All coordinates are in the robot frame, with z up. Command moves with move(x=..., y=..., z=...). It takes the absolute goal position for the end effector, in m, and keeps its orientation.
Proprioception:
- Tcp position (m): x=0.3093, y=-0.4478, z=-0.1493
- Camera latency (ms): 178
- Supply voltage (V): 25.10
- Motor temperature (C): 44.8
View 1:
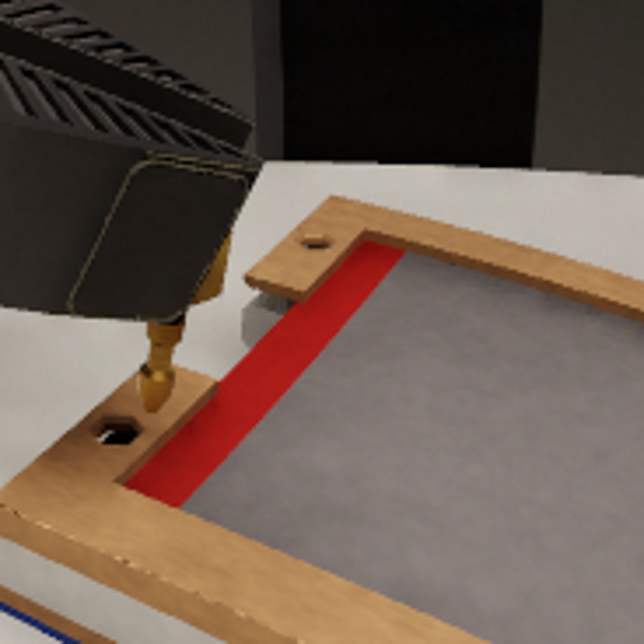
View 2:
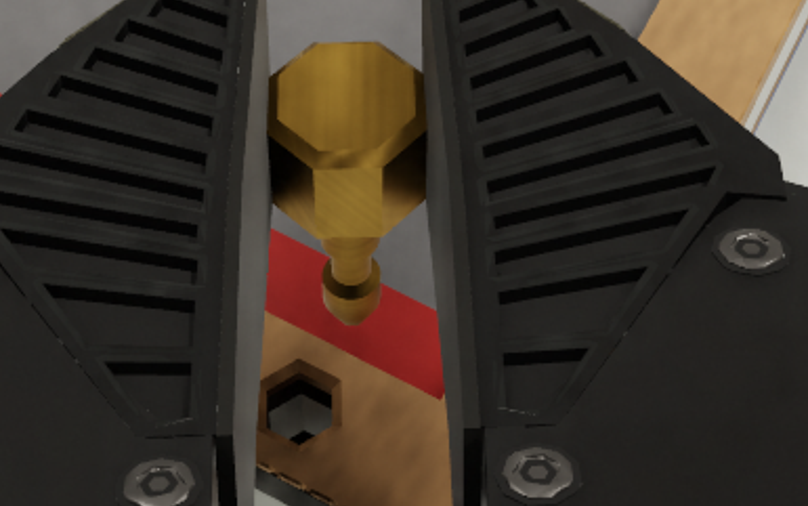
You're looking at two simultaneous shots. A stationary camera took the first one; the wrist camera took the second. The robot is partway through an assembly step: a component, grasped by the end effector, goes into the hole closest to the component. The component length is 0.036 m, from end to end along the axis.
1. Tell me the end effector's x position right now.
0.3093 m
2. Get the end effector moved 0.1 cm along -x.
move(x=0.3083, y=-0.4478, z=-0.1493)
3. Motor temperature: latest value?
44.8 C
